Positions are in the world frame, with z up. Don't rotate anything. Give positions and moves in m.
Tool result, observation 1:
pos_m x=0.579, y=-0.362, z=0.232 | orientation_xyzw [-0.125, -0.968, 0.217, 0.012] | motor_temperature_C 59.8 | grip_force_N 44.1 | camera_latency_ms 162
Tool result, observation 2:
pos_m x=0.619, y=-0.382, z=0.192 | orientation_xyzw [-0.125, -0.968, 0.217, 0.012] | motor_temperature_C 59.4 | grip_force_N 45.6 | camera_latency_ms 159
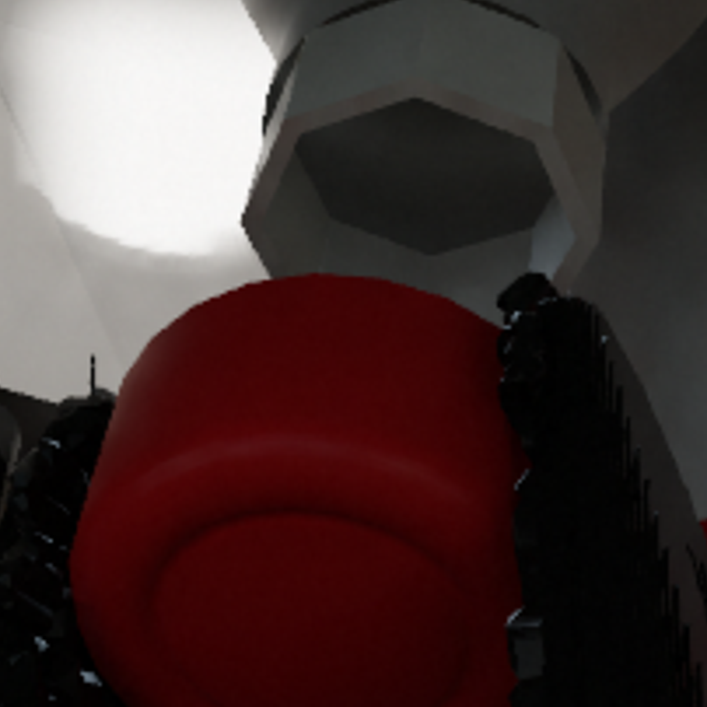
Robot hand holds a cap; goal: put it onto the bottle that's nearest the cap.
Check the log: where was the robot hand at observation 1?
x=0.579, y=-0.362, z=0.232
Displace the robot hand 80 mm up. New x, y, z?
x=0.619, y=-0.382, z=0.272
